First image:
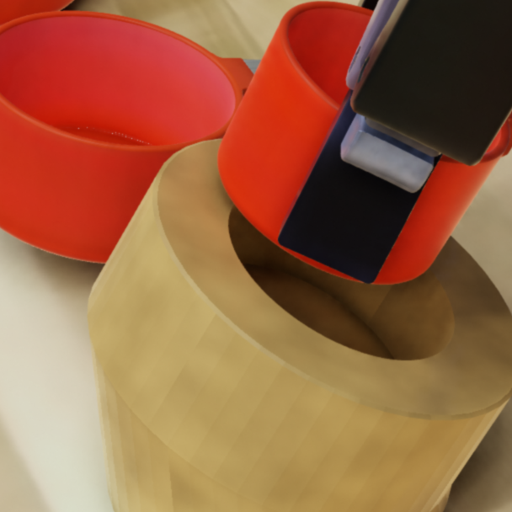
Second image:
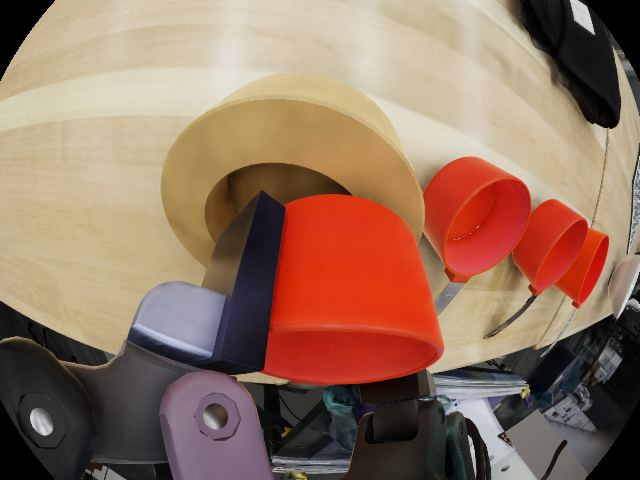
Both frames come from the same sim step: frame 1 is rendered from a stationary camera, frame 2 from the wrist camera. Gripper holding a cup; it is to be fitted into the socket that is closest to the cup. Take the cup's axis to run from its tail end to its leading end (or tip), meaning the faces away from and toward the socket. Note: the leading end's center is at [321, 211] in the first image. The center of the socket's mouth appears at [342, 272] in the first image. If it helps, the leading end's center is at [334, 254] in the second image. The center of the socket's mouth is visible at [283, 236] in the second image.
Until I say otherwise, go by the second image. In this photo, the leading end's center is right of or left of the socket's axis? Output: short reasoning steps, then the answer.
Leading end at [334, 254], socket at [283, 236]
Gap along the axis ≈ 2.3 mm
Pushed straight in, it lands at [334, 249]
Its miss has a component of 52.4 px right
Scale that way ≈ 3.17 px/mm
Offset = 52.4 / 3.17 = 16.5 mm
Final answer: right

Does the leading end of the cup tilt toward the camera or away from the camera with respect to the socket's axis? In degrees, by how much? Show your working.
If it were straight, the cup would be seen about 51° from end-on
It's seen about 51° from end-on
Its tail end leans 51 - 51 = 0°
Final answer: 0°

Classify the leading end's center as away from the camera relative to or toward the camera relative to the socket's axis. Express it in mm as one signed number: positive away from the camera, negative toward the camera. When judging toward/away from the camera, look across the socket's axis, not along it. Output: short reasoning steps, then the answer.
The second image: leading end at [334, 254], socket at [283, 236]
The first image: leading end at [321, 211], socket at [342, 272]
Let g be the gap along the axis, d the offset away from the second image's camera, and s the offset to the right in the second image
s ≈ 16.5 mm
In the second image it looks 1.8 mm out along the axis: 0.75 g + 0.66 d - 0.09 s = 1.8
In the first image it looks -10.5 mm across the axis (right is positive): 0.68 d - 0.74 s = -10.5
Solving: g = 2.2 mm, d = 2.5 mm
Final answer: 2.5
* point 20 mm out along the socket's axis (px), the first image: [388, 199]
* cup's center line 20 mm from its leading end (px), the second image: [332, 312]
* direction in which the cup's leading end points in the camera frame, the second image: [0.05, -0.74, 0.67]
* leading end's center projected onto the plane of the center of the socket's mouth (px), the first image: [316, 220]
